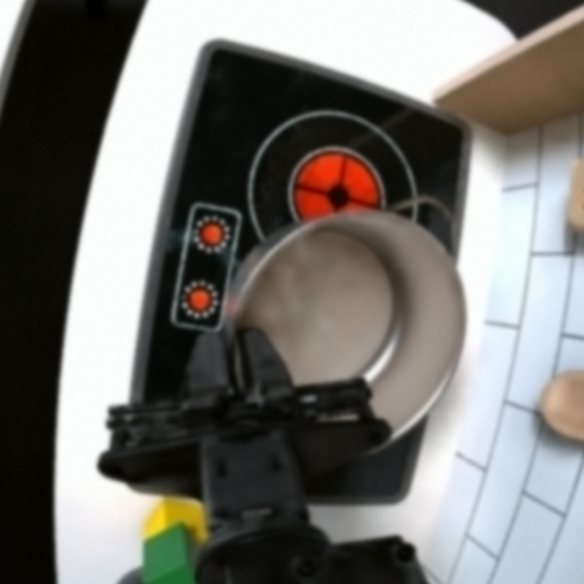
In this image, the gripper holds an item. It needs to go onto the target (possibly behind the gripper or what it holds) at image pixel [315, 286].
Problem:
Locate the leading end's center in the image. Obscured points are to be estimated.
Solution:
(319, 314)
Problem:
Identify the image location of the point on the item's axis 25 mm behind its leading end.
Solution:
(337, 328)
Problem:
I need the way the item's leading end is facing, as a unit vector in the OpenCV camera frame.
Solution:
[-0.32, -0.29, 0.90]
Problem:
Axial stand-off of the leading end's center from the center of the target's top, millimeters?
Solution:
Can't tell exactly from this far: about 0 to 28 mm. A closer look would help.
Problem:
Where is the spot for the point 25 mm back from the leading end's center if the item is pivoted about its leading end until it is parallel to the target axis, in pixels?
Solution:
(335, 318)
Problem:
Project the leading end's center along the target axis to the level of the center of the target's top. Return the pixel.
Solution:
(309, 312)
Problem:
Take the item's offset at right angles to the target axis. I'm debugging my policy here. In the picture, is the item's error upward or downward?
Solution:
Downward
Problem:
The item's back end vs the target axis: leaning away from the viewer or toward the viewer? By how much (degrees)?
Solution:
4° away
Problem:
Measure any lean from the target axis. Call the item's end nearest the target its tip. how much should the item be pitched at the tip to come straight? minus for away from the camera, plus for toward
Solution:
-4°
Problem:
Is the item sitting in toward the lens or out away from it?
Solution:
in
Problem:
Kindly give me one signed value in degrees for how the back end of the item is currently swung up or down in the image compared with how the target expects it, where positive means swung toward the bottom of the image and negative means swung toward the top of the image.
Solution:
+11°
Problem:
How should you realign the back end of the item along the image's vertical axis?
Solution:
Tilt it up
